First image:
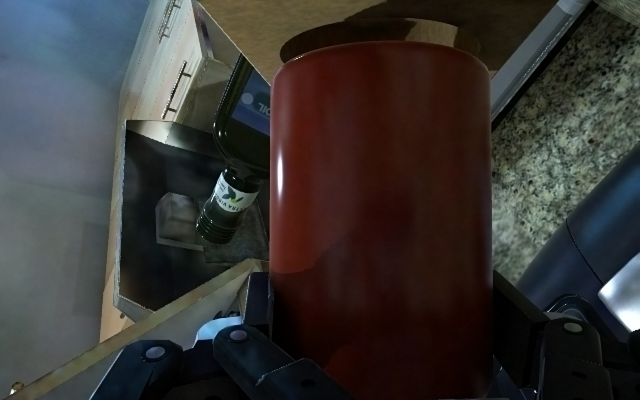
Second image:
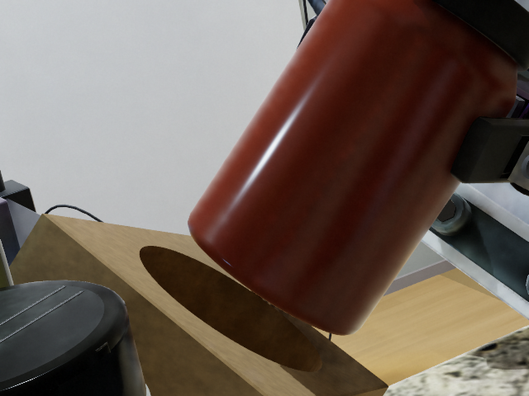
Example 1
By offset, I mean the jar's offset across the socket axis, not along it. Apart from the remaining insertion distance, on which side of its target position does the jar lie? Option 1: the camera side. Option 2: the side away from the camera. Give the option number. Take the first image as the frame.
1
